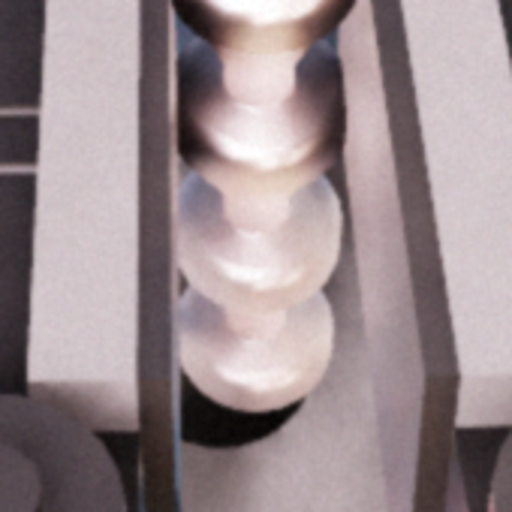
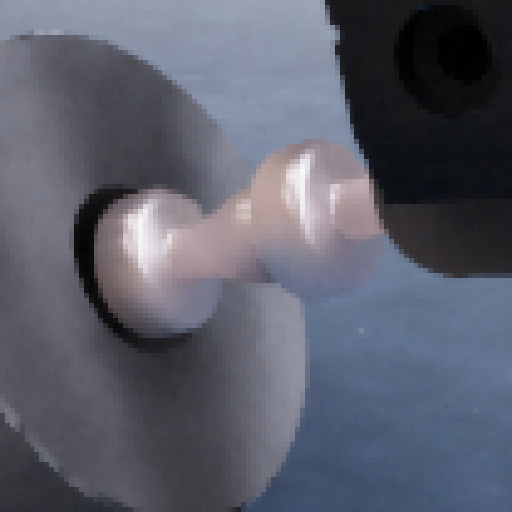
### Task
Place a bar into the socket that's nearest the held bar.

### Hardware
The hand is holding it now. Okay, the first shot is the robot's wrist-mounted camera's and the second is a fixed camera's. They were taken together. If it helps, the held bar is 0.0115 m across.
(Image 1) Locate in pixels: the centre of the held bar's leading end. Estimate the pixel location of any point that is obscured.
[253, 344]
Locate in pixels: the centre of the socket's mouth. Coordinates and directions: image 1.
[219, 353]
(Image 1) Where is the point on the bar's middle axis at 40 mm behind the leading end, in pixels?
[258, 48]
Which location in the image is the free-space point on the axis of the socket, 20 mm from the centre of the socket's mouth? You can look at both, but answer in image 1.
[203, 264]
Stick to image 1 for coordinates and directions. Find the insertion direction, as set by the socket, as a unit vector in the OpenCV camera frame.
[0.14, 0.47, 0.87]
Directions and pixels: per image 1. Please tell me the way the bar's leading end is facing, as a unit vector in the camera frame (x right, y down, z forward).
[0.08, 0.59, 0.80]
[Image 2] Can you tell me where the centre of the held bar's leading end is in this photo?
[139, 268]
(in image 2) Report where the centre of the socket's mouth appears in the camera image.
[138, 269]
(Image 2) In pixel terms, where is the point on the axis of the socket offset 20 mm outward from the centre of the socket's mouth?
[325, 176]
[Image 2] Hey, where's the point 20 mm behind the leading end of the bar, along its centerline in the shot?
[339, 214]
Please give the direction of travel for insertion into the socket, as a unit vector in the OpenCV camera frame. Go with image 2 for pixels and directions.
[-0.72, 0.33, 0.61]
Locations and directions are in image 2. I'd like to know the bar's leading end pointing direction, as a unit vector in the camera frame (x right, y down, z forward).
[-0.75, 0.18, 0.64]
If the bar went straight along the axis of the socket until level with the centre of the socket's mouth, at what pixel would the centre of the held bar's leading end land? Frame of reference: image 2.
[119, 278]
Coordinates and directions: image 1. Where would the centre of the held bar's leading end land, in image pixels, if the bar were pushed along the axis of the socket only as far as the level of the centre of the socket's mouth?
[255, 354]
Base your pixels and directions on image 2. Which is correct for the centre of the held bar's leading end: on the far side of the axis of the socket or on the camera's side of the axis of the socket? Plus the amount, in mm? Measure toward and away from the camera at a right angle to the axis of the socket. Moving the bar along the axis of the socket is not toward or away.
camera's side, 2.7 mm
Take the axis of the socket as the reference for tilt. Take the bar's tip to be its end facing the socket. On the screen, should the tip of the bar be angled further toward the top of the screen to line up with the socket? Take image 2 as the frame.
No
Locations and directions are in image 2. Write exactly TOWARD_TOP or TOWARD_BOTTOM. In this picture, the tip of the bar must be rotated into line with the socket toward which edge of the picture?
TOWARD_BOTTOM
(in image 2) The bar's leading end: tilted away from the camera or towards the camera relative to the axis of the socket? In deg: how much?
away, 2.9°
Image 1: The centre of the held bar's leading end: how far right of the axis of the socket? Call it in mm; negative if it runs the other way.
2.6
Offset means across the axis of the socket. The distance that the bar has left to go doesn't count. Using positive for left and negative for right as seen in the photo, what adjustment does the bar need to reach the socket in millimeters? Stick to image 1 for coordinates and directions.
+2.6 mm
